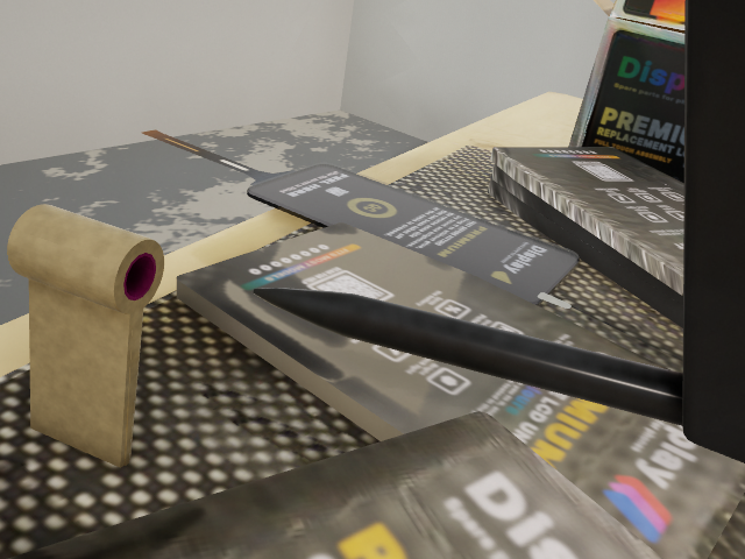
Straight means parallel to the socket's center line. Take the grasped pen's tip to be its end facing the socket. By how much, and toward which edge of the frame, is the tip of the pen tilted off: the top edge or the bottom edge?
3.9° toward the bottom edge

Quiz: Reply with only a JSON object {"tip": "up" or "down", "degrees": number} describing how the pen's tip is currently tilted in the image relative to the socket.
{"tip": "down", "degrees": 3.9}

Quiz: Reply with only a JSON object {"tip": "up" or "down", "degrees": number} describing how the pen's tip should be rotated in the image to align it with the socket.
{"tip": "up", "degrees": 3.9}

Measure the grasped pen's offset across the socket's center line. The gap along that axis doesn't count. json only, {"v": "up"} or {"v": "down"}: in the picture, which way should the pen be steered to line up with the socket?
{"v": "down"}

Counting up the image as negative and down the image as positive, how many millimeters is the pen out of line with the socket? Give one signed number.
-5.3 mm

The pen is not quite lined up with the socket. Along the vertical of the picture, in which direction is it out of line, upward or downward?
Upward

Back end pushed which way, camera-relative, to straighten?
Away from the camera.

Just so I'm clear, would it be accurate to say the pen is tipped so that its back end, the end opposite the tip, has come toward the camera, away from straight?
Yes

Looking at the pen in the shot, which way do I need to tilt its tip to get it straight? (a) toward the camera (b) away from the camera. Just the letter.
a

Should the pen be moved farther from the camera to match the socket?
Yes
